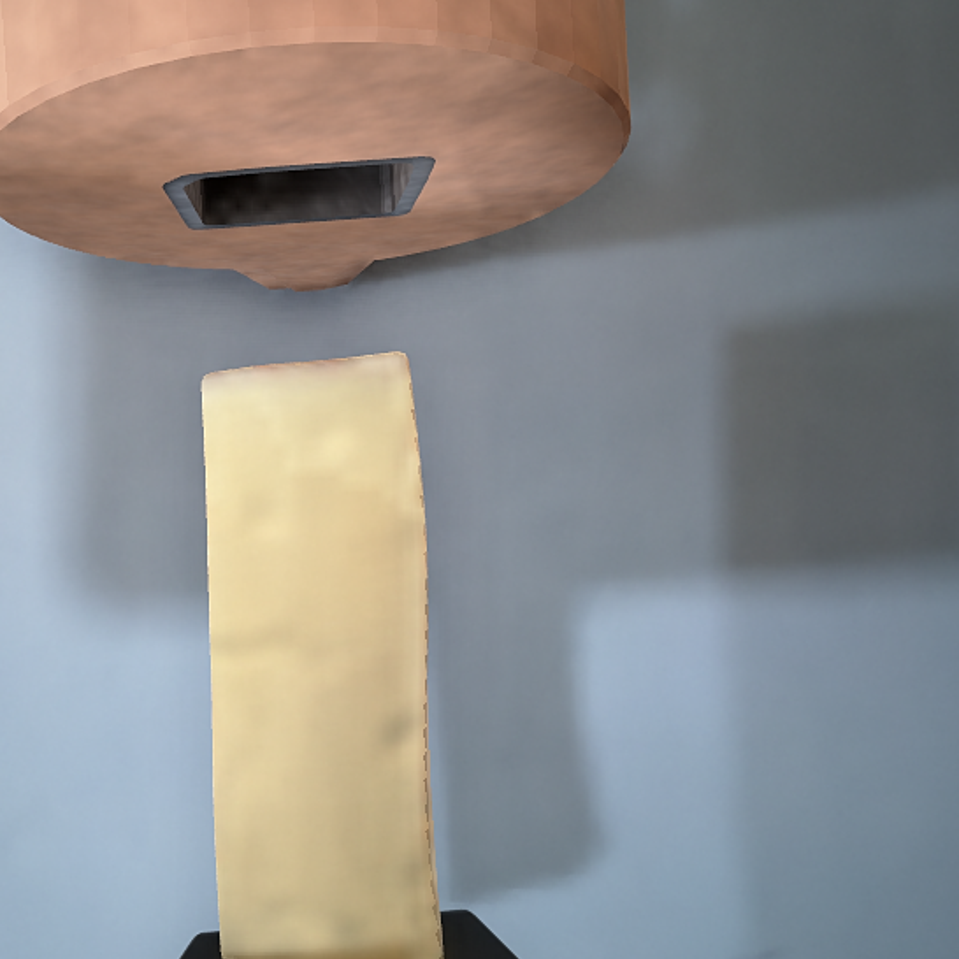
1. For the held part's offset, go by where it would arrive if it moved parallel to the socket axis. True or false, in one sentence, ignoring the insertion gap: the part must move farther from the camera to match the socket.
True, it must move farther from the camera.

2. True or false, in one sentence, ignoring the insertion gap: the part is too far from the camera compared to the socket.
False, it is not too far from the camera.

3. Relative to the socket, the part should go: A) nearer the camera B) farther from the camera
B
